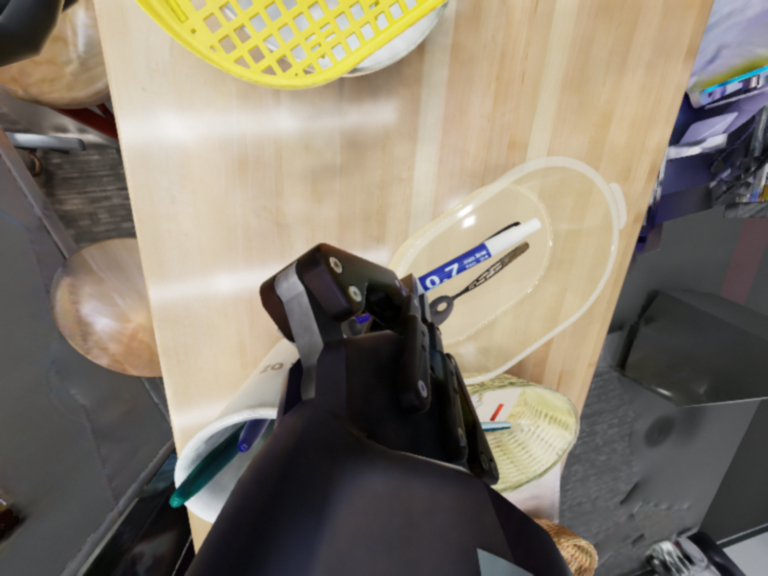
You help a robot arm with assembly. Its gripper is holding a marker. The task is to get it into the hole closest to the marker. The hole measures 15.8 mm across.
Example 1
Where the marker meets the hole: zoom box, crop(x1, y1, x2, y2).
crop(300, 280, 400, 380)
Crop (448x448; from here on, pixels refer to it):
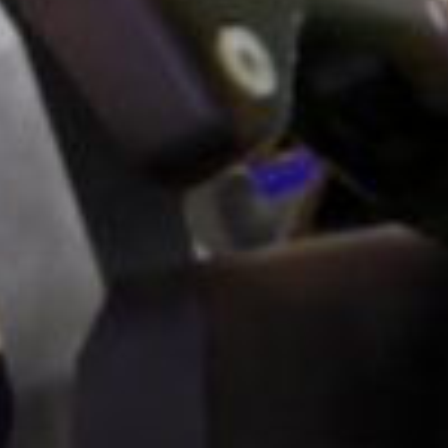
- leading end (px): (263, 172)
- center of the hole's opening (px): (249, 213)
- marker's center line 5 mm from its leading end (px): (286, 160)
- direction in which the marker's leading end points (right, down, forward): [-0.83, 0.47, 0.29]
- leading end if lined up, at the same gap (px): (281, 199)
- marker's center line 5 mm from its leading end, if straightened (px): (286, 161)

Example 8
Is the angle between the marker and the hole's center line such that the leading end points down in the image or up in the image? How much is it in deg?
down, 2.2°

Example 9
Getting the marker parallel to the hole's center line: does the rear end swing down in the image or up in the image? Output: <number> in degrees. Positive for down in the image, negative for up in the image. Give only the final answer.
2.2
